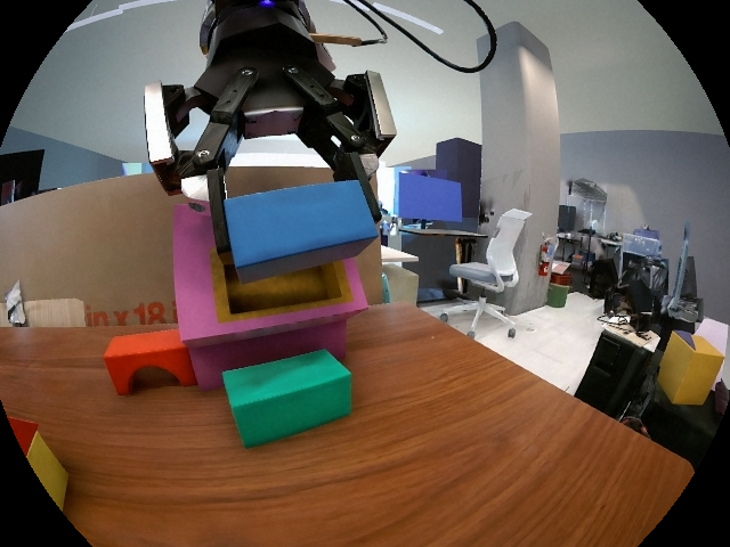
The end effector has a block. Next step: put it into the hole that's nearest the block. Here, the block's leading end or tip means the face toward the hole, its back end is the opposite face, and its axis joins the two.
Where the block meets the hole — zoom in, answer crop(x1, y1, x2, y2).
crop(160, 140, 400, 380)
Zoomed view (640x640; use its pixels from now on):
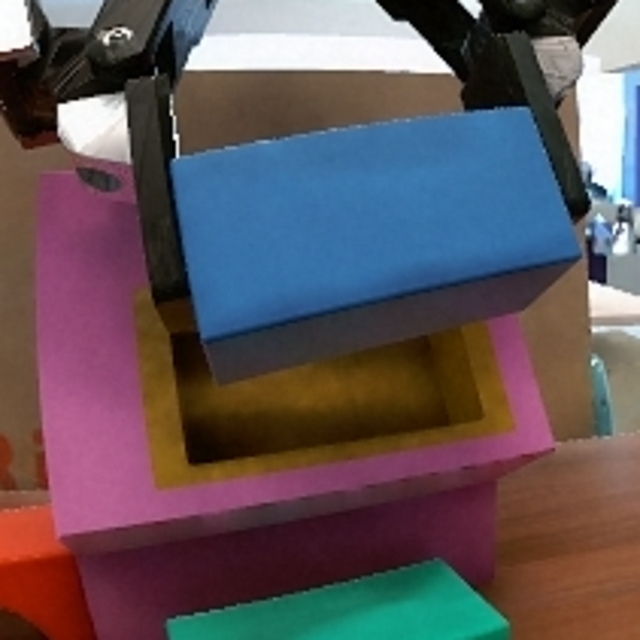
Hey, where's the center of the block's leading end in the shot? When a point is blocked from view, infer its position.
x=357, y=273
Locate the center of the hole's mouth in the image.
x=330, y=364
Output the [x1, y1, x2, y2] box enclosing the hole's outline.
[166, 282, 485, 466]
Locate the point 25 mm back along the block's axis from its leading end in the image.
x=378, y=215
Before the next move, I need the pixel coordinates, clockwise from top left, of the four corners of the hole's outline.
x=166, y=301, x=449, y=282, x=485, y=420, x=188, y=466
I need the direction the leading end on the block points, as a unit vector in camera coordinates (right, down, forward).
[-0.37, 0.25, 0.90]
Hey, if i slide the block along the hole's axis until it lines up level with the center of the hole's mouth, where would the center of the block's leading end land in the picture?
x=329, y=319
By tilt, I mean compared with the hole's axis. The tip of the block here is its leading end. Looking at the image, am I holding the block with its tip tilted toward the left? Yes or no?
No
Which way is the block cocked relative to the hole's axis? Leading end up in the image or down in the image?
up
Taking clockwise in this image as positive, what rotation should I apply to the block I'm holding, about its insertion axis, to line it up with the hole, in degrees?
+5.1°
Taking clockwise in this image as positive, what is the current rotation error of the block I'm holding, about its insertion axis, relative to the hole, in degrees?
-5.1°
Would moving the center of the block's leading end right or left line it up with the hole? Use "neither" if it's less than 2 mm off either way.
neither
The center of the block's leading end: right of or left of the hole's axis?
left
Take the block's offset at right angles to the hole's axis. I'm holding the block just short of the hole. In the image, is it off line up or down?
up
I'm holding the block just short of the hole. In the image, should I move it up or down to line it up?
down
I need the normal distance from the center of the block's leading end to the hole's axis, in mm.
9.9 mm
